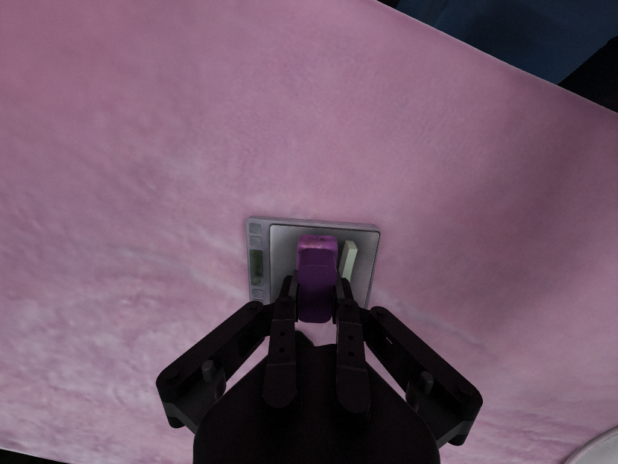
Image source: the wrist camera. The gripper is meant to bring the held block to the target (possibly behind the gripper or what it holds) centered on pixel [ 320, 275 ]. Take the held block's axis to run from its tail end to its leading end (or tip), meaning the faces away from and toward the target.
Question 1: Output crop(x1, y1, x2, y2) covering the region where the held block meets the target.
crop(190, 140, 410, 360)
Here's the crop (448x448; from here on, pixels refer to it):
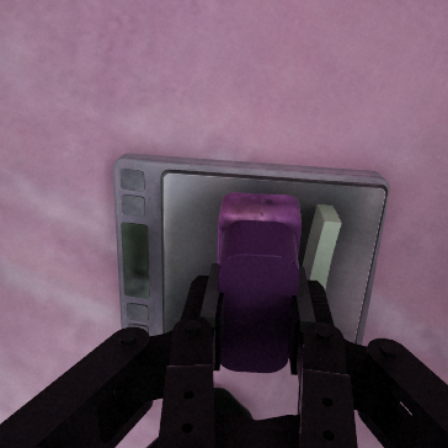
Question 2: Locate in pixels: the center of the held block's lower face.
(257, 252)
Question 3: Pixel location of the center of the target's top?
(266, 274)
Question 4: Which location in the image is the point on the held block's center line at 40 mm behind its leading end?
(256, 319)
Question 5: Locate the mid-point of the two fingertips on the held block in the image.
(257, 294)
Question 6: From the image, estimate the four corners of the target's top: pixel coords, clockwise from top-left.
(159, 170), (390, 183), (356, 362), (161, 352)
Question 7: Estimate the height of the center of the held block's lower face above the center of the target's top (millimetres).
7.8 mm
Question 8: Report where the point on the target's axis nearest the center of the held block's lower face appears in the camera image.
(267, 283)
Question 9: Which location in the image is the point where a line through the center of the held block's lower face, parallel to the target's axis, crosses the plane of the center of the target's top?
(256, 244)
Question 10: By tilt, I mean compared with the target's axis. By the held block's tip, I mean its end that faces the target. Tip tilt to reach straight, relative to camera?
9° away from the camera.
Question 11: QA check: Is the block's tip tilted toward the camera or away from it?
The tip is tilted 9° toward the camera.
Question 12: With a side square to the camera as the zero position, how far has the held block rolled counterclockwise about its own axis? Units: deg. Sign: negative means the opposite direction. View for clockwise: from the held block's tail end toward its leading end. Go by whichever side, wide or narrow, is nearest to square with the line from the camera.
-3
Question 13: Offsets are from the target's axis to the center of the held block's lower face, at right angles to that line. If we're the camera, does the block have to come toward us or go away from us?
away from us
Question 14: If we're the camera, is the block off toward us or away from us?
toward us
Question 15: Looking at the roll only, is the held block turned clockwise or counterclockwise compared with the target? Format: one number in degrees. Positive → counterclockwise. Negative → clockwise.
1
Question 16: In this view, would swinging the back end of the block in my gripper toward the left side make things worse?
Yes
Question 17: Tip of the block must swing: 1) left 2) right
1
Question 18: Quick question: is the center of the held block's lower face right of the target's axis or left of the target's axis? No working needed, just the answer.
left
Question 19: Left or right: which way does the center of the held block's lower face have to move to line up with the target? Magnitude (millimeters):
right, 3.8 mm
